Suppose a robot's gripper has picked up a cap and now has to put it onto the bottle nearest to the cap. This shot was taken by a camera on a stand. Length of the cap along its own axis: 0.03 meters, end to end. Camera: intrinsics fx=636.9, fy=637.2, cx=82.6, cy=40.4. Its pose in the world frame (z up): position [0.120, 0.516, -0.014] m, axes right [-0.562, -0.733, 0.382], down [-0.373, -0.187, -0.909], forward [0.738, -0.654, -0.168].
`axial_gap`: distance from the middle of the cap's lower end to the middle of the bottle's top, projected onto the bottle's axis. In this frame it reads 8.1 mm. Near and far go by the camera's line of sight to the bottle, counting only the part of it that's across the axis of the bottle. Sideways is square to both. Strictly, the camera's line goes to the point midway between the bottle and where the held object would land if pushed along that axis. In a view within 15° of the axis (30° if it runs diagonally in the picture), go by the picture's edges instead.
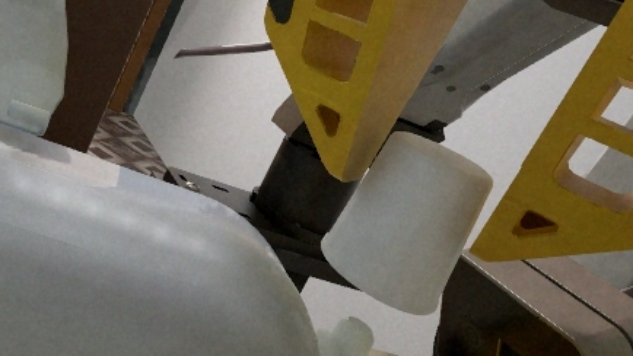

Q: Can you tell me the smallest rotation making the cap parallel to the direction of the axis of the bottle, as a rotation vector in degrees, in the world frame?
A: [4, 2, 0]
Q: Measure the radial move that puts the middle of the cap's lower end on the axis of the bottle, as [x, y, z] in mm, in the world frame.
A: [-4.5, 7.8, 0.0]
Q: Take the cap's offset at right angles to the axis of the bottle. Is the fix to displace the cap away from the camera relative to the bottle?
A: No
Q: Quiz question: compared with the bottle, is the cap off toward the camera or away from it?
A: Away from it
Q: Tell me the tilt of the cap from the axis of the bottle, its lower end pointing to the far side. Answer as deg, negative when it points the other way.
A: +4
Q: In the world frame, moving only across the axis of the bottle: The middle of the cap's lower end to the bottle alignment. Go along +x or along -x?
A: -x
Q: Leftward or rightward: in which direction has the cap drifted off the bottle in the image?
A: Leftward
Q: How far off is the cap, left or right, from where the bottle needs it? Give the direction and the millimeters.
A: 1.9 mm left
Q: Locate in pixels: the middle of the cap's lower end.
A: (375, 274)
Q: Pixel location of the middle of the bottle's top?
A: (360, 324)
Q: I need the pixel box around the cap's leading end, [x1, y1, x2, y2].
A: [319, 238, 434, 316]
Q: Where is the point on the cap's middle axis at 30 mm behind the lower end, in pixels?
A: (442, 154)
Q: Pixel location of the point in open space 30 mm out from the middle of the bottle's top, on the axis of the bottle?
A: (430, 197)
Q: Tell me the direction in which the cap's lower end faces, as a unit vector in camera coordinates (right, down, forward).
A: [-0.35, 0.91, 0.23]
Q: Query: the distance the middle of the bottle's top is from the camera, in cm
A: 15.3 cm
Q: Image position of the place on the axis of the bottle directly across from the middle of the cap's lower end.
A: (378, 291)
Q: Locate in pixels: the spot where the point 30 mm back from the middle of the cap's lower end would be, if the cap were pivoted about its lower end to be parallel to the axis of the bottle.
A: (442, 152)
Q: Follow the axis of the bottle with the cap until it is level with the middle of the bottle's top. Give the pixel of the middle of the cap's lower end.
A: (358, 306)
